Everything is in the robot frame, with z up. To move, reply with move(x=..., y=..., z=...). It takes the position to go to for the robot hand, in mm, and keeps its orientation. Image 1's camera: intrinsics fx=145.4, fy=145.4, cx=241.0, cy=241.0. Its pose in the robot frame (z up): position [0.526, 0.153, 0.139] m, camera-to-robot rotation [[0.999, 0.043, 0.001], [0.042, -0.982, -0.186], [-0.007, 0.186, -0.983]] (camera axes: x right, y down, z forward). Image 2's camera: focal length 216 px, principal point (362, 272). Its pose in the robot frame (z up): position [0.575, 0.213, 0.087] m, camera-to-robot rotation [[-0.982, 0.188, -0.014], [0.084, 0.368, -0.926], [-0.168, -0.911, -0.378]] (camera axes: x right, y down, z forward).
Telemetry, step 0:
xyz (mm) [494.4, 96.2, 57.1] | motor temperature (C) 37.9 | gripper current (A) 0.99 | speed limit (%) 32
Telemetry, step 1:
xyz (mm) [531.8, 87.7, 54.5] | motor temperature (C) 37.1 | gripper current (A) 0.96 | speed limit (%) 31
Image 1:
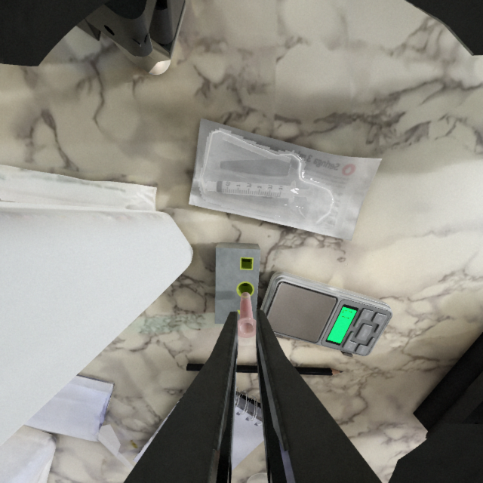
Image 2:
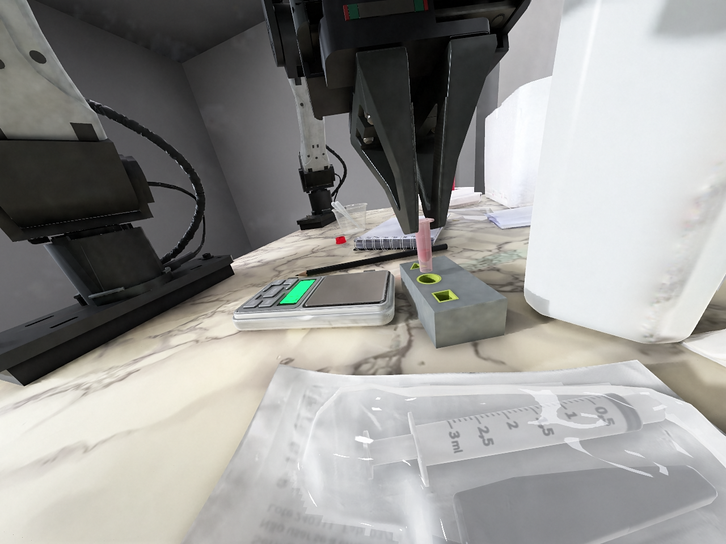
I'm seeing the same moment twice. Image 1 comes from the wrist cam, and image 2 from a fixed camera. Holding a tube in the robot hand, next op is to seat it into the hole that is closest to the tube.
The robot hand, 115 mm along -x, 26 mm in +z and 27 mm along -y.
move(x=416.8, y=60.7, z=80.5)
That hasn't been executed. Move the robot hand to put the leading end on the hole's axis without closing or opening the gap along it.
move(x=531.6, y=91.0, z=54.5)
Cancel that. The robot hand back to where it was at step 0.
move(x=494.4, y=96.2, z=57.1)
